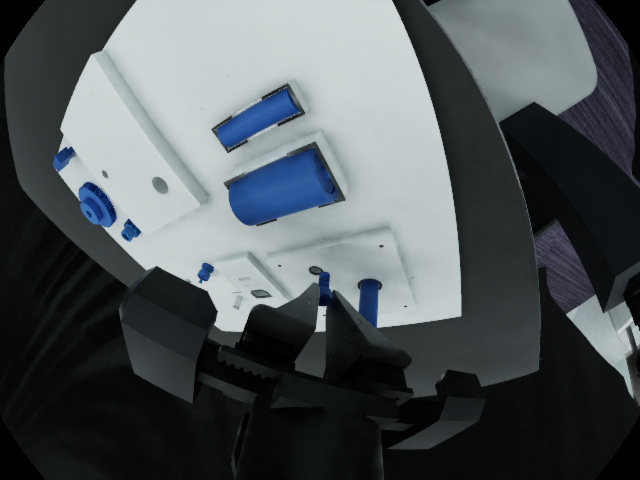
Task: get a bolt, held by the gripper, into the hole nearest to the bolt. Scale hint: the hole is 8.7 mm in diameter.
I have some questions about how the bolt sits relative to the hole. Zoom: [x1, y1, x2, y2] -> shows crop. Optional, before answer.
[270, 220, 370, 320]
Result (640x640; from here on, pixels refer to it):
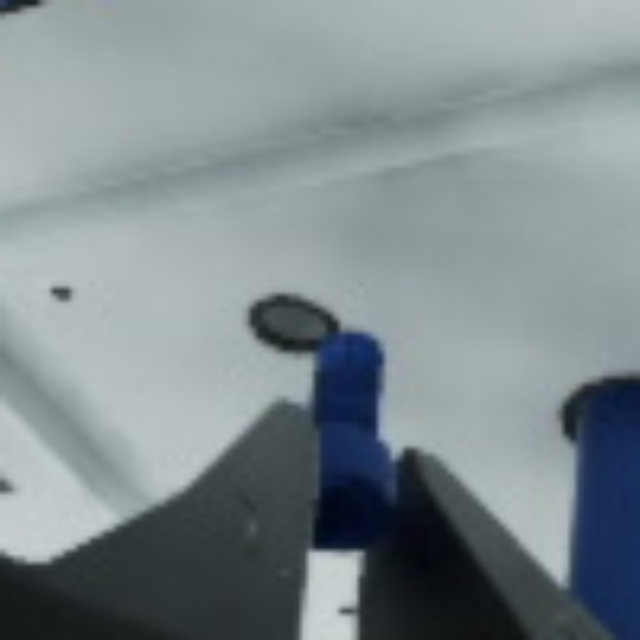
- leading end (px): (350, 355)
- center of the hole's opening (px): (293, 326)
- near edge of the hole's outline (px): (297, 306)
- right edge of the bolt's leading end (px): (384, 361)
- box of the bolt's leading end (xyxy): [317, 328, 383, 381]
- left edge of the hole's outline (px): (261, 319)
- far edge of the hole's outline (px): (290, 345)
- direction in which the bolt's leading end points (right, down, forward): [0.08, -0.49, 0.87]
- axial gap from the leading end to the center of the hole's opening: 11 mm
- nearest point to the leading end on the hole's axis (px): (278, 393)
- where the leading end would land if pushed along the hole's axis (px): (364, 286)
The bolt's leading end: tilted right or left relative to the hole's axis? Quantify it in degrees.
left, 3°
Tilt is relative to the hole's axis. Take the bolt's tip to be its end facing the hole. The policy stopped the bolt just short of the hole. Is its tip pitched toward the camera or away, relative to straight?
Its tip is pitched away from the camera.
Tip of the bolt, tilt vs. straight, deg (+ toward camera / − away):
-17°
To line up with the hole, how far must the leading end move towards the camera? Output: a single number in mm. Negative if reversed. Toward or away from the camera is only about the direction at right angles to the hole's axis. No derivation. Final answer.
-12
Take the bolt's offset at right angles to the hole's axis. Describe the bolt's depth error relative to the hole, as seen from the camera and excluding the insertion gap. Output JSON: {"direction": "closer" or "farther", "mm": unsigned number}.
{"direction": "closer", "mm": 12}
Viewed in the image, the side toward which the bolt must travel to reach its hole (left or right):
Left
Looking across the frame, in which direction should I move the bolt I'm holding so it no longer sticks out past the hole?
To the left.
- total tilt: 17°
